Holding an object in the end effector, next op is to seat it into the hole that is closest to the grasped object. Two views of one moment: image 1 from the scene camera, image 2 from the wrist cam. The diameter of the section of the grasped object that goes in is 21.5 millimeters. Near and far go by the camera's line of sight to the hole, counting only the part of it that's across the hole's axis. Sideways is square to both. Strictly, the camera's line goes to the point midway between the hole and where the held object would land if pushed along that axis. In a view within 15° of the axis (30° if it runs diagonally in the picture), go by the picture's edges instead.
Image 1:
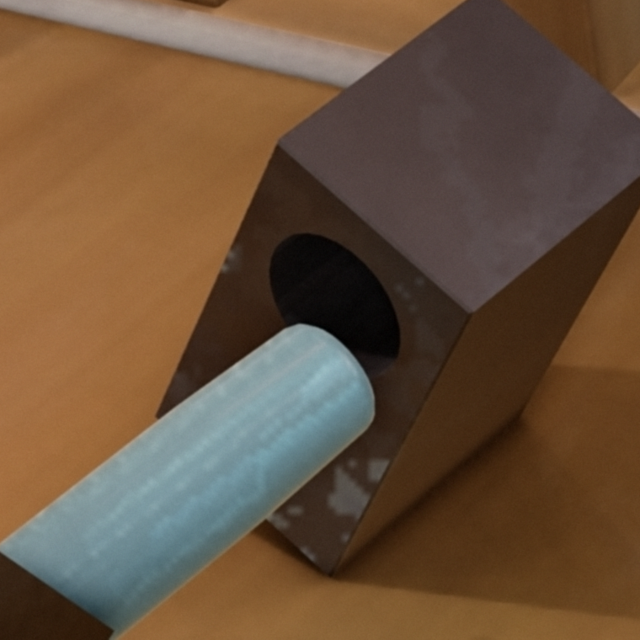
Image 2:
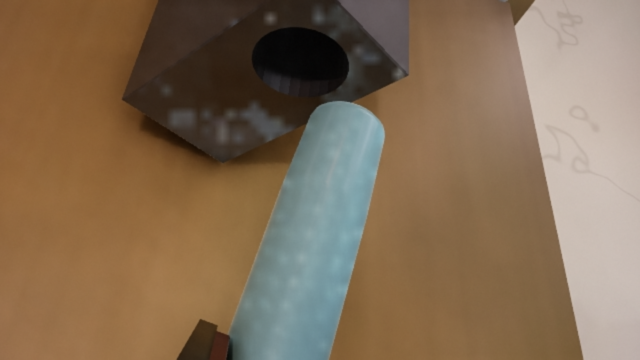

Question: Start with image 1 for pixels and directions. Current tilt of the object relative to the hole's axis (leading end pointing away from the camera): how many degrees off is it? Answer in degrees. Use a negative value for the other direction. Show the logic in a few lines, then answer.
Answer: Leading end at (338, 369)
50 mm back along its center line: (97, 561)
If it were straight, that would be at (123, 542)
The difference has a component of 37.9 px further from the camera
At about 3.65 px/mm, that's 37.9 / 3.65 = 10.4 mm
Its rear end leans asin(10.4 / 50) = 12° that way, so its leading end points nearer to the camera
Answer: -12
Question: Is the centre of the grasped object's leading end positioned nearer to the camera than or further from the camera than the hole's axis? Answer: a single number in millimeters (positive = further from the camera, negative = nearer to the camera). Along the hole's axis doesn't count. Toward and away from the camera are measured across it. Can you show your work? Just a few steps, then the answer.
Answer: Image 1: leading end at (338, 369), hole at (334, 306)
Image 2: leading end at (349, 120), hole at (300, 64)
Let g be the gap along the axis, d the offset away from image 1's camera, and s the offset downward in image 1
s ≈ 8.0 mm
In image 1 it looks 5.4 mm out along the axis: 0.8 g + 0.6 d = 5.4
In image 2 it looks 14.6 mm across the axis (right is positive): -0.84 d + 0.54 s = 14.6
Solving: g = 15.9 mm, d = -12.2 mm
Answer: -12.2
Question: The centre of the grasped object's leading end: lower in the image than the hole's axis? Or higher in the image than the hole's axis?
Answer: Lower
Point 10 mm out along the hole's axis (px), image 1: (294, 338)
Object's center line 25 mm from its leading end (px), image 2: (322, 204)
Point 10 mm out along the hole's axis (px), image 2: (296, 92)
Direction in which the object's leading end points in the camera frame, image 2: [0.28, -0.85, 0.44]
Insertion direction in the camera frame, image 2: [0.09, -0.84, 0.53]
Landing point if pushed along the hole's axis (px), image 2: (353, 73)
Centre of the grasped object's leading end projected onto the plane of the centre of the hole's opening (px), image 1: (403, 316)
